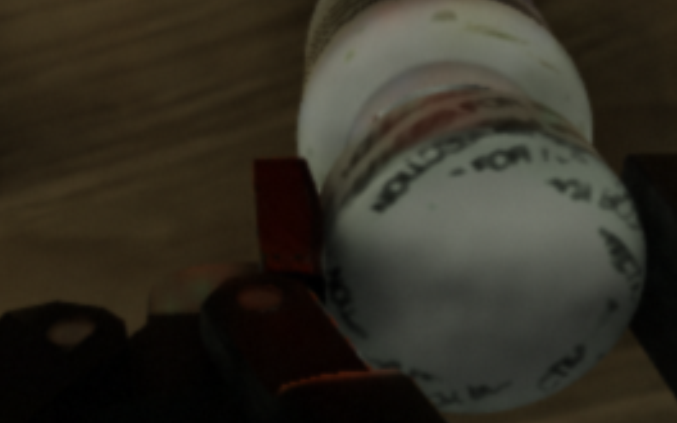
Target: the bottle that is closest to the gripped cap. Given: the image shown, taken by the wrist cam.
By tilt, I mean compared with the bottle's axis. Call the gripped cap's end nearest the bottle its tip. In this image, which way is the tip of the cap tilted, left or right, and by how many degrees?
Left, 5 degrees

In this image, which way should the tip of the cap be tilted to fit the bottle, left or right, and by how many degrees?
Right, 5 degrees

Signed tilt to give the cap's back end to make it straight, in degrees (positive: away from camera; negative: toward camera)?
-6°

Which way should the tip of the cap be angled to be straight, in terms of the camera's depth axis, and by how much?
Away from the camera, 6°
